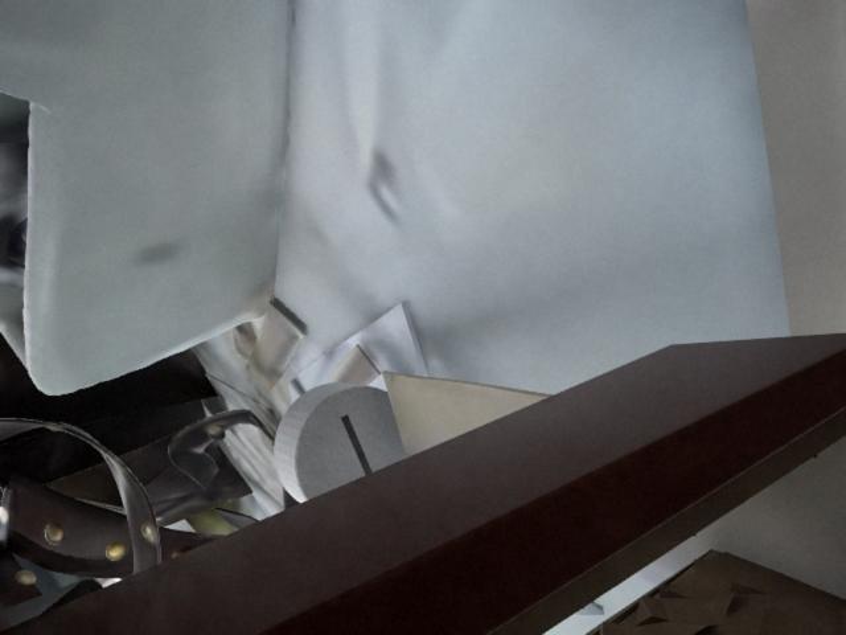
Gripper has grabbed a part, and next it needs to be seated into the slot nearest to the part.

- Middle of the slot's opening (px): (360, 454)
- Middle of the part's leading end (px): (394, 411)
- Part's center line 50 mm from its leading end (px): (437, 425)
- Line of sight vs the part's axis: 13°
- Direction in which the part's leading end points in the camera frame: [-0.26, 0.07, 0.96]
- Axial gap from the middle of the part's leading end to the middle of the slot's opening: 10.4 mm
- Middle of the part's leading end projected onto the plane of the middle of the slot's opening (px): (380, 408)

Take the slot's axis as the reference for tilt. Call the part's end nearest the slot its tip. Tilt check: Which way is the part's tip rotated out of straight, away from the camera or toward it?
The tip is rotated 16° away from the camera.

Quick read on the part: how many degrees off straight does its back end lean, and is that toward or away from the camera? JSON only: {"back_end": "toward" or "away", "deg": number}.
{"back_end": "toward", "deg": 16}

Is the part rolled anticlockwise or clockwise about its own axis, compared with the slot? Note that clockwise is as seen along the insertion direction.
Clockwise

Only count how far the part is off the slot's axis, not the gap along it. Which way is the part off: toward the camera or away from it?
Away from the camera, 2.6 mm.

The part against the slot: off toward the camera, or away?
away

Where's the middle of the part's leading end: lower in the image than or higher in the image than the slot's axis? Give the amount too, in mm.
Higher, 16.5 mm

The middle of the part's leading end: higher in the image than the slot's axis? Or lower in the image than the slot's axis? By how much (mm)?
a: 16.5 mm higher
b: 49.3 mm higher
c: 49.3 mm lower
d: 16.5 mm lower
a
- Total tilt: 16°
